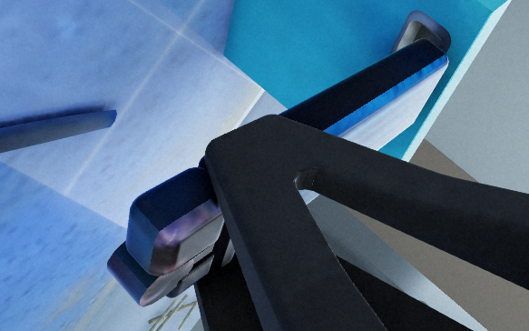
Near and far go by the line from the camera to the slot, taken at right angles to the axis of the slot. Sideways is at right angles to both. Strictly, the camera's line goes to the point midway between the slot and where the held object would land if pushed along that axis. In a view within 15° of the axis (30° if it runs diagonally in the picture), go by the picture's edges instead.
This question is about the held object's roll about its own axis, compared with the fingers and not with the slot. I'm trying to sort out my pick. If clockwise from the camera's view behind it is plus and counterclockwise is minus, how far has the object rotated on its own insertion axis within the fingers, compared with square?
2.6°
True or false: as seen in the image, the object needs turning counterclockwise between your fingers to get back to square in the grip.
True
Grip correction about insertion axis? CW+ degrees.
-2.6°
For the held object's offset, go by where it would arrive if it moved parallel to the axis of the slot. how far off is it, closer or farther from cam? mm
closer, 2 mm
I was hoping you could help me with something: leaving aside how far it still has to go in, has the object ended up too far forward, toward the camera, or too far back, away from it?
forward
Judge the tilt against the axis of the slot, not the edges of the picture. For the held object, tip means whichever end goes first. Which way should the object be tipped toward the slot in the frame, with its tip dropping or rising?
rising
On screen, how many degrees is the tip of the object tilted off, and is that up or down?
4.0°, down
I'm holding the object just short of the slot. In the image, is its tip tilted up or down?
Down
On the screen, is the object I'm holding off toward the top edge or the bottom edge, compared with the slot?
bottom
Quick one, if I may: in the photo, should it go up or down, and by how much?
Up, 5 mm
